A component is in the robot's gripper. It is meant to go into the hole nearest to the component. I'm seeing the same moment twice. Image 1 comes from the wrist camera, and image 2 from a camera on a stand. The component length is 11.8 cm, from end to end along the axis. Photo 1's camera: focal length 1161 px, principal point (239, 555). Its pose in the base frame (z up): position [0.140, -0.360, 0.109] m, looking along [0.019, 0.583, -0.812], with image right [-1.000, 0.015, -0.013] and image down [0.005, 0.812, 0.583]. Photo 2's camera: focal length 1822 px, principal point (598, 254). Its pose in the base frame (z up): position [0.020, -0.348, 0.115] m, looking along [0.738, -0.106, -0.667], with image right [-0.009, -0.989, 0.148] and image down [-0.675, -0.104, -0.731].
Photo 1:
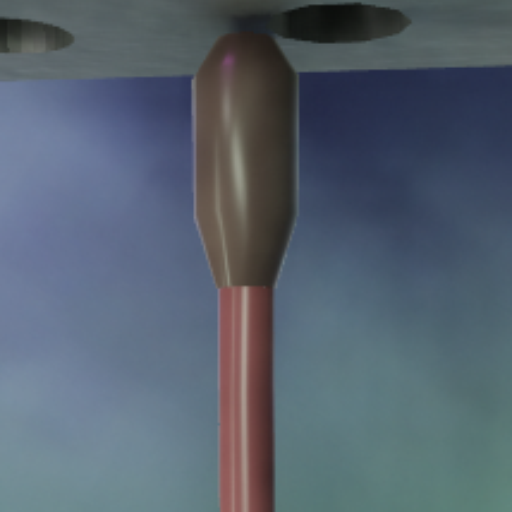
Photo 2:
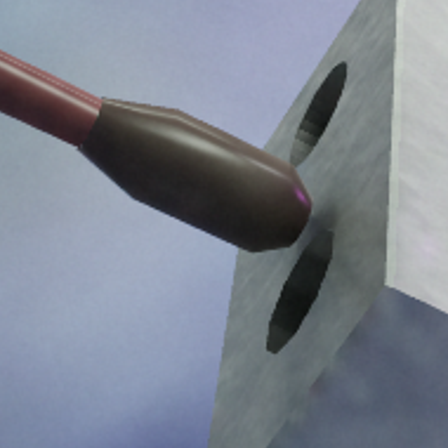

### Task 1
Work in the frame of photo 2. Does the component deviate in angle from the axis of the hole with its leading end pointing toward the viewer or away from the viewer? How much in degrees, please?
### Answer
Away, 0.4 degrees
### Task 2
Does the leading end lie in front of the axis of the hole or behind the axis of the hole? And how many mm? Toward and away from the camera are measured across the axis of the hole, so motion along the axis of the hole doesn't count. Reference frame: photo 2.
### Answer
Behind, 6 mm
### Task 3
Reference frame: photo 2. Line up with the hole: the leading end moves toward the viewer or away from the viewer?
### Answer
Toward
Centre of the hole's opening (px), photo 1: (338, 24)
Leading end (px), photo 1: (245, 40)
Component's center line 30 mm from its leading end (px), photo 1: (246, 405)
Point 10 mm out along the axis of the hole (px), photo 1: (336, 151)
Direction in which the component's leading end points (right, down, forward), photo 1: [-0.01, -0.98, -0.17]
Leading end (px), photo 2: (299, 222)
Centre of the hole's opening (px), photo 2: (299, 290)
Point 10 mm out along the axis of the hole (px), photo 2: (194, 241)
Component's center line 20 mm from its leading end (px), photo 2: (89, 123)
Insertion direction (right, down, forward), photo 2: [0.83, 0.42, 0.38]
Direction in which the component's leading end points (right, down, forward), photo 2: [0.83, 0.41, 0.38]
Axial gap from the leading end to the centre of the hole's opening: 1 mm
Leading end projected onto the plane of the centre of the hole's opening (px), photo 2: (312, 228)
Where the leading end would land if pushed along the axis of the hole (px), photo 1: (245, 23)
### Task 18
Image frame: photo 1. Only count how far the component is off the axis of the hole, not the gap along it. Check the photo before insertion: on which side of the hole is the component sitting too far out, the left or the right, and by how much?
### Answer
The left, 8 mm
